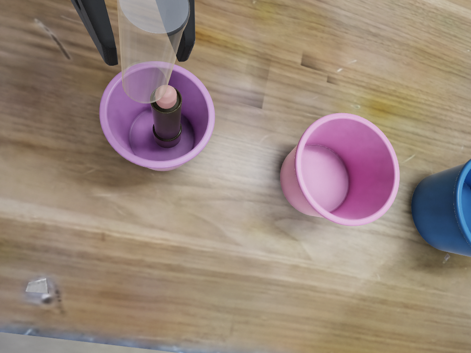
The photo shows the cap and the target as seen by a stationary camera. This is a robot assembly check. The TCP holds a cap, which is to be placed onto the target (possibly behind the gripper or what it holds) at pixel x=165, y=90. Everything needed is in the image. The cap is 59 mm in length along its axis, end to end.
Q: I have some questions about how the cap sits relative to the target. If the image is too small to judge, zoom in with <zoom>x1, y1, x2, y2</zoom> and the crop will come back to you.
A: <zoom>100, 20, 200, 120</zoom>
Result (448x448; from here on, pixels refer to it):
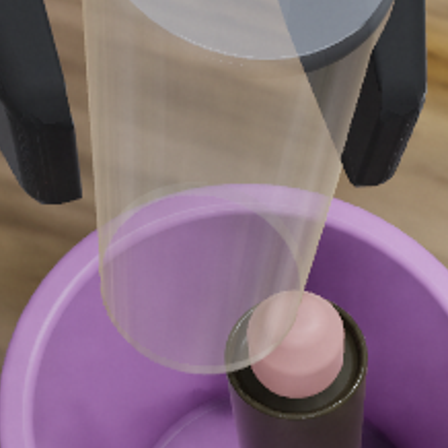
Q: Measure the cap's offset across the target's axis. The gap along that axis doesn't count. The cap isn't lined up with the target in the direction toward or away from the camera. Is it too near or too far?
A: Too far
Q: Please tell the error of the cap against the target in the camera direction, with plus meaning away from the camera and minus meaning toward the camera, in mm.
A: +3.4 mm
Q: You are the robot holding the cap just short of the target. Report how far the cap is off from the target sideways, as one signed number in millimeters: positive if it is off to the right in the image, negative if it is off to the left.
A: -9.0 mm
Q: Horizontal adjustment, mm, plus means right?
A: 9.0 mm
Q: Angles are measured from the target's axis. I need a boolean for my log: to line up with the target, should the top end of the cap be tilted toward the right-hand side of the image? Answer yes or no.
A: no
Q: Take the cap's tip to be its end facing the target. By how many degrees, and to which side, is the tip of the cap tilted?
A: 6.6° to the left
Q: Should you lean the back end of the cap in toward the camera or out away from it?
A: away
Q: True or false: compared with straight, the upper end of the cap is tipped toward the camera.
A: True
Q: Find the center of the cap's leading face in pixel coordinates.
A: [203, 284]
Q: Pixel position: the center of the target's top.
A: [295, 316]
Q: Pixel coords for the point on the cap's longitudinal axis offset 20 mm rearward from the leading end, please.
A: [210, 201]
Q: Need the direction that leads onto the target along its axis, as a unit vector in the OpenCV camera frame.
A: [-0.20, 0.17, 0.97]
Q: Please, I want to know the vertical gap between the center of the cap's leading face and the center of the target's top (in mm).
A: 1.7
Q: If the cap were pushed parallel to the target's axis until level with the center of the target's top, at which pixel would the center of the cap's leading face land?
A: [204, 291]
